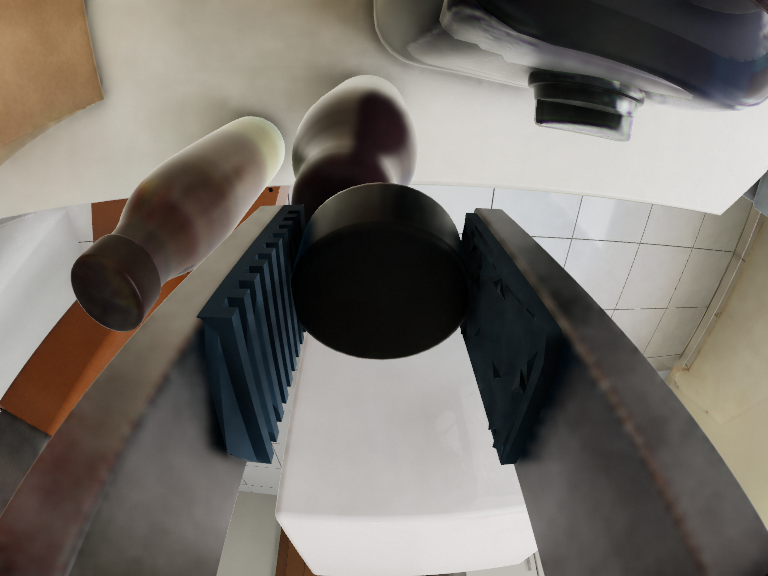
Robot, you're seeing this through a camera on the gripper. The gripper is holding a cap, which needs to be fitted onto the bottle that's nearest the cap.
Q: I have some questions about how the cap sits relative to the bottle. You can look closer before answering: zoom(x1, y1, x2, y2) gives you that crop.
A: zoom(240, 110, 510, 380)
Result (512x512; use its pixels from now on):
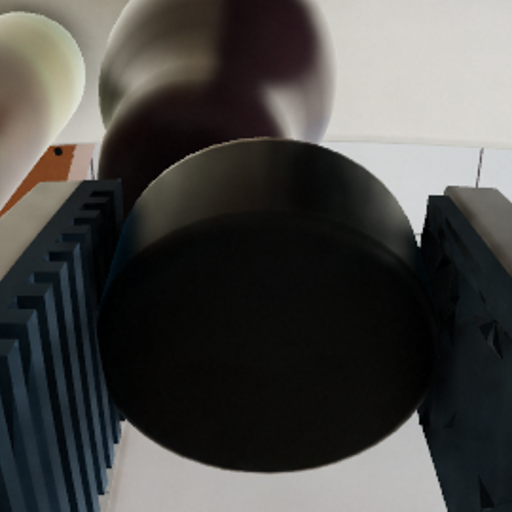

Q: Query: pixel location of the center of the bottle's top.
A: [189, 199]

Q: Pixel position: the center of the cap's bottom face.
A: [267, 271]

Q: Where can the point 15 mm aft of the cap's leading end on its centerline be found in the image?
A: [267, 371]

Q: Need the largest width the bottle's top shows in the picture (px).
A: 166 px

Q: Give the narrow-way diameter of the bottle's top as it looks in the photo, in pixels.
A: 149 px

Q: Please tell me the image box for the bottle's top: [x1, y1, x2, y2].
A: [108, 119, 273, 270]

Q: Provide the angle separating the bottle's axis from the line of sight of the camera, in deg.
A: 25°

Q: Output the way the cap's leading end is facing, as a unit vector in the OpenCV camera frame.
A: [0.00, -0.66, 0.75]

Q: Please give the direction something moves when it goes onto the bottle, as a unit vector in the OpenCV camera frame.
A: [-0.01, -0.57, 0.82]

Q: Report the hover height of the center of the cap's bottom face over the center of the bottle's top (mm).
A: 17.9 mm

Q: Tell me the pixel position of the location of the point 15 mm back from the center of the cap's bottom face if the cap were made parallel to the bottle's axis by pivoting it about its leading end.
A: [267, 357]

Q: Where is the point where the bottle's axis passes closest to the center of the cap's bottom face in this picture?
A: [173, 268]

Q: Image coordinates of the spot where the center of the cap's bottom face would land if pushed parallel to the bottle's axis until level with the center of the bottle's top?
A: [267, 201]

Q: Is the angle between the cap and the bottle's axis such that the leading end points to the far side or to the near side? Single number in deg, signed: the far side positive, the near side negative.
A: -6

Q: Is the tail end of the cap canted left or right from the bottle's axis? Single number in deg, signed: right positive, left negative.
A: 1
